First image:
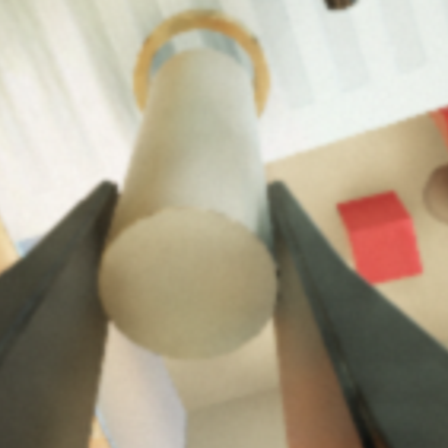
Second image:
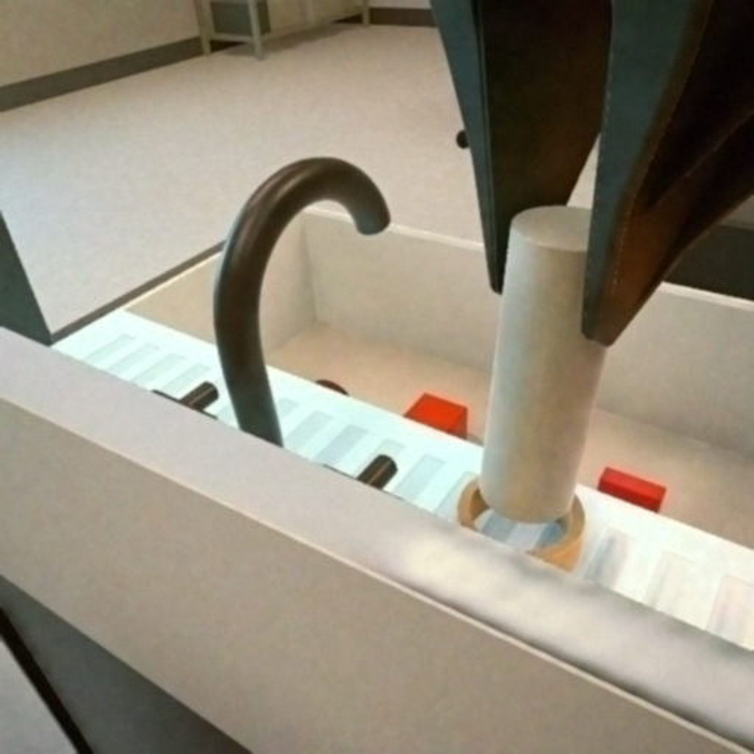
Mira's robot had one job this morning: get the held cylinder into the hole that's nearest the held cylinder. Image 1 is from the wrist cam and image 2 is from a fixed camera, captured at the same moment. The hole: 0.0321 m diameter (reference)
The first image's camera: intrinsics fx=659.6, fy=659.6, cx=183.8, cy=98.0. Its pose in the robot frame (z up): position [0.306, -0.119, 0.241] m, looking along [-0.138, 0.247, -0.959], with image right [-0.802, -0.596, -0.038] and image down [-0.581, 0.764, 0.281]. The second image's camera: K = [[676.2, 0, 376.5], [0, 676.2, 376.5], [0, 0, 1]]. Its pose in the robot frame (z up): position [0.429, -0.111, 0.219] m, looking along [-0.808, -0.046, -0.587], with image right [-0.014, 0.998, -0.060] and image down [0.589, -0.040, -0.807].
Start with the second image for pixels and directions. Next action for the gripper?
Swing the held cylinder's rear end 3° left and 3° towards the camera, pivoting on its leading end. Move the held cylinder 1.1 mm left and 1.5 mm towards the camera. Then guide it straight in.
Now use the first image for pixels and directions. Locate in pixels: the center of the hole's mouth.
[201, 84]
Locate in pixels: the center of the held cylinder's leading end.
[201, 96]
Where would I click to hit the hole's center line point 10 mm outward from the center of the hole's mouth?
[200, 93]
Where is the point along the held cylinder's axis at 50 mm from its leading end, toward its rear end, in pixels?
[195, 178]
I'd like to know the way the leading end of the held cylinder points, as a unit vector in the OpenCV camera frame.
[0.05, -0.35, 0.94]
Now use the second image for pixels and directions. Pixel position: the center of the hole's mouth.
[520, 509]
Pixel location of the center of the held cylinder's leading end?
[525, 490]
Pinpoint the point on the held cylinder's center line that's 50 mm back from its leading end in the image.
[548, 358]
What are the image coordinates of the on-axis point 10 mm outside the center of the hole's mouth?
[522, 487]
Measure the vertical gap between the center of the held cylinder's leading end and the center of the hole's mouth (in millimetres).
7.4 mm
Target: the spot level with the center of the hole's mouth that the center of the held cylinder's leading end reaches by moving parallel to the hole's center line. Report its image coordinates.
[523, 507]
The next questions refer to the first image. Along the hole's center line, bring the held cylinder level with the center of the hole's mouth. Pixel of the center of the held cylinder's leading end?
[201, 90]
